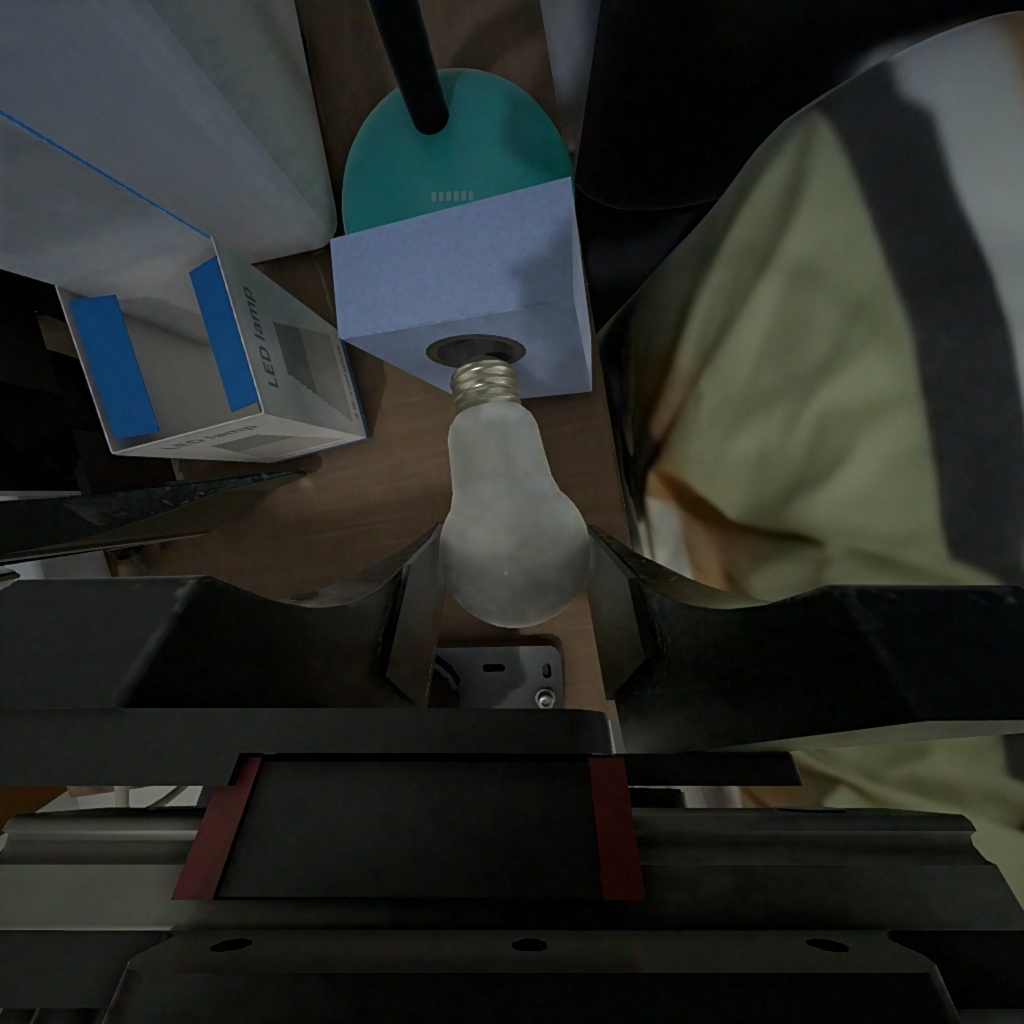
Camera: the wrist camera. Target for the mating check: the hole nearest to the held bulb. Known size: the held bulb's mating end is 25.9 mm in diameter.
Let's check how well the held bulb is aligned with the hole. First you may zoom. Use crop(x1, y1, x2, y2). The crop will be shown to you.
crop(330, 200, 720, 590)
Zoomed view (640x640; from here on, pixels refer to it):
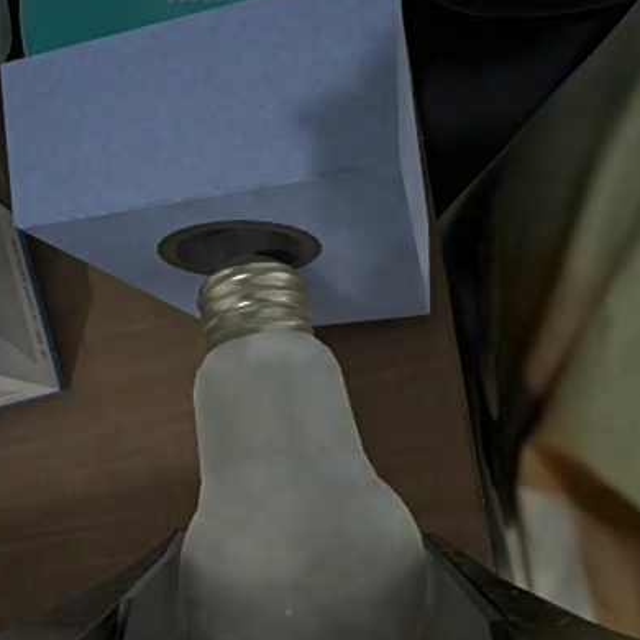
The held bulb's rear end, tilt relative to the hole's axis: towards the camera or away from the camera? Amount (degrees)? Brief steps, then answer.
If it were straight, the held bulb would be seen about 72° from end-on
It's seen about 65° from end-on
Its rear end leans 72 - 65 = 7° towards the camera, so its leading end points away from the camera
Answer: Towards, 7°
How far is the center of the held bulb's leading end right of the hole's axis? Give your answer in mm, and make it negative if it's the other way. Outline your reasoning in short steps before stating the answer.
Leading end at (244, 263), hole at (240, 252)
Gap along the axis ≈ 1.8 mm
Pushed straight in, it lands at (244, 255)
Its miss has a component of 3.8 px right
Scale that way ≈ 4.25 px/mm
Offset = 3.8 / 4.25 = 0.9 mm
Answer: 0.9
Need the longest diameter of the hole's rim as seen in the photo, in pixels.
132 px
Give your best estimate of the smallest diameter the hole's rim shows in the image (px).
46 px
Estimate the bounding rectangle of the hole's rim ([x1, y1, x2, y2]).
[174, 227, 305, 273]
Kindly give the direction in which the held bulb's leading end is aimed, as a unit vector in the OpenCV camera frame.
[-0.18, -0.98, 0.02]
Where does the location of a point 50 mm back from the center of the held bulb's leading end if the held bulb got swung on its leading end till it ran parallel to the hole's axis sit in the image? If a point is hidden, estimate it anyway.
(255, 473)
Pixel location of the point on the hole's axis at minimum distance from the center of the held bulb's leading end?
(240, 260)
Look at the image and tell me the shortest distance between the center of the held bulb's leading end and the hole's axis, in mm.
1.8 mm
